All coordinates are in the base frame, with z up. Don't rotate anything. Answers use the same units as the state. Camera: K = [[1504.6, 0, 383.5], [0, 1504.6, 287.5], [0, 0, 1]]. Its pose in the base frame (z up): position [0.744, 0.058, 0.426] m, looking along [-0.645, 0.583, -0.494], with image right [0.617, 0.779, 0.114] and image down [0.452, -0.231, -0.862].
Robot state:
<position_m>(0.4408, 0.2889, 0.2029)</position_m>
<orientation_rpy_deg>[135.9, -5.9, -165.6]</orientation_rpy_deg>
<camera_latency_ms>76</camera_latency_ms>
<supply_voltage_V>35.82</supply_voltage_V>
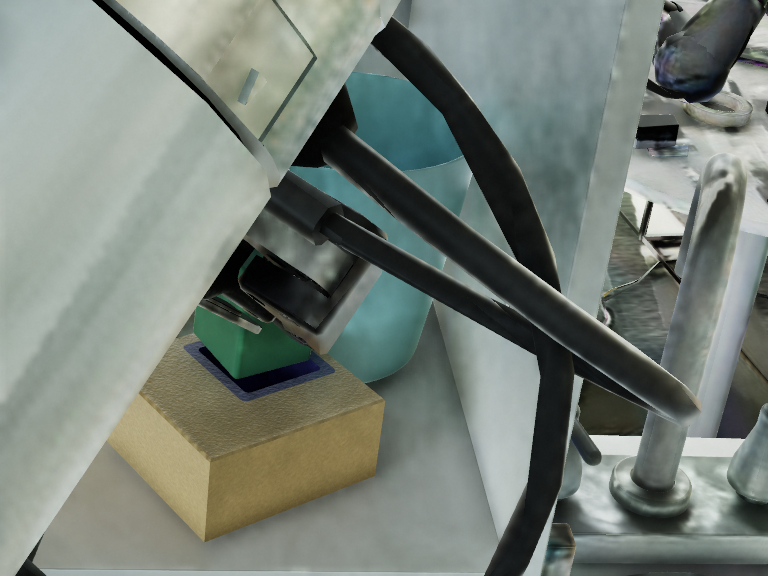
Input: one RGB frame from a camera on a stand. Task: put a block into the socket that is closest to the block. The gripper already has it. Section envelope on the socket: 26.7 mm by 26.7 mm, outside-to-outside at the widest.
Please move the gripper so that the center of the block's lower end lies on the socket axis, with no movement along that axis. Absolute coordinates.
(0.4436, 0.2902, 0.2029)
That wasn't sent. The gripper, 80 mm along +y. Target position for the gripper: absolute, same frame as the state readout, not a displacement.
(0.4408, 0.3689, 0.2029)
